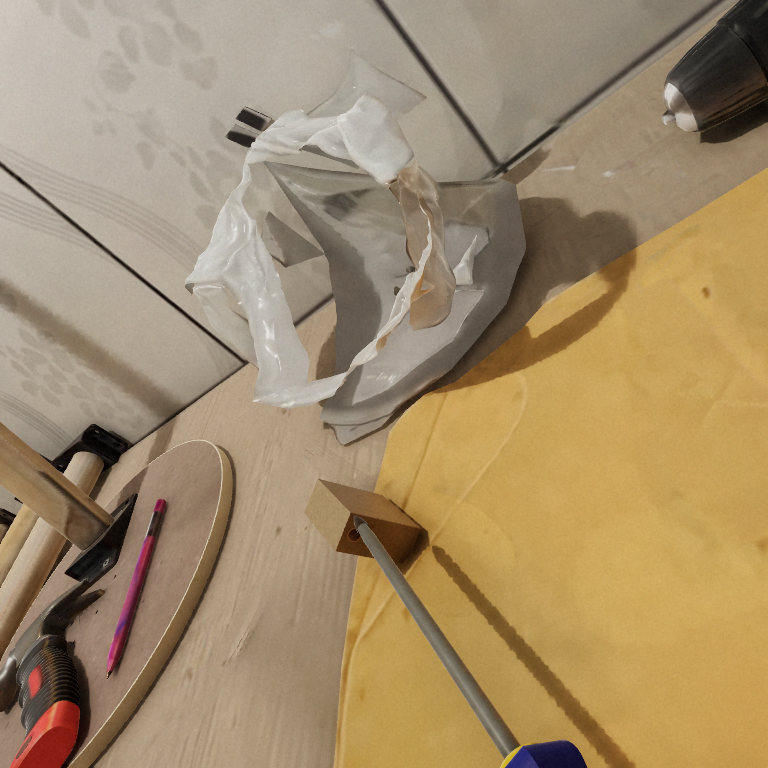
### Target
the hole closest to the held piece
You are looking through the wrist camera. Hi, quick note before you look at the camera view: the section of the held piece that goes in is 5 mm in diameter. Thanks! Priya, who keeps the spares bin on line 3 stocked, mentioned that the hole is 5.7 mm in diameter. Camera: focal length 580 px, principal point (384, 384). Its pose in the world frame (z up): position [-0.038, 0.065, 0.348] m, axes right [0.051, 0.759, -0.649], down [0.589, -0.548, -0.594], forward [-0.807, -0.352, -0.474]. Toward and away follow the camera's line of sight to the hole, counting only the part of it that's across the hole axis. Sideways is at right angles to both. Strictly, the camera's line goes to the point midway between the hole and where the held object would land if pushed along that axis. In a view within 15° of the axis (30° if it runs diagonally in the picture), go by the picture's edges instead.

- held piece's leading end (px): (355, 516)
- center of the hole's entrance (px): (354, 534)
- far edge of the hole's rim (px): (358, 538)
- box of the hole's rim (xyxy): [348, 528, 360, 541]
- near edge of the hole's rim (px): (350, 530)
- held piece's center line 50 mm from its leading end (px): (403, 588)
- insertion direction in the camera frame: [-0.44, -0.21, 0.87]
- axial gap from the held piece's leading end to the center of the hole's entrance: 2 mm
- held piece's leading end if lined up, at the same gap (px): (356, 537)
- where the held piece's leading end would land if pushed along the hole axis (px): (353, 514)
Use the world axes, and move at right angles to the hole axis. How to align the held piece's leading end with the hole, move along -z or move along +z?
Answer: -z
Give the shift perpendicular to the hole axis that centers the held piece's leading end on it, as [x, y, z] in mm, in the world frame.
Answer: [3.3, -5.4, -6.8]
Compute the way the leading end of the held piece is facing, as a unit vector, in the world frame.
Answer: [-0.90, -0.44, -0.02]
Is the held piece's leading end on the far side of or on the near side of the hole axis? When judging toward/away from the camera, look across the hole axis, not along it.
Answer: near side
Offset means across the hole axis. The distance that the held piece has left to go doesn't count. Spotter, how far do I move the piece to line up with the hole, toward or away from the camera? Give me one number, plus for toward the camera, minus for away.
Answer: -8 mm
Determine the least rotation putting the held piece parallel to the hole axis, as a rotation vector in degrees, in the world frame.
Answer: [-1, 1, 6]
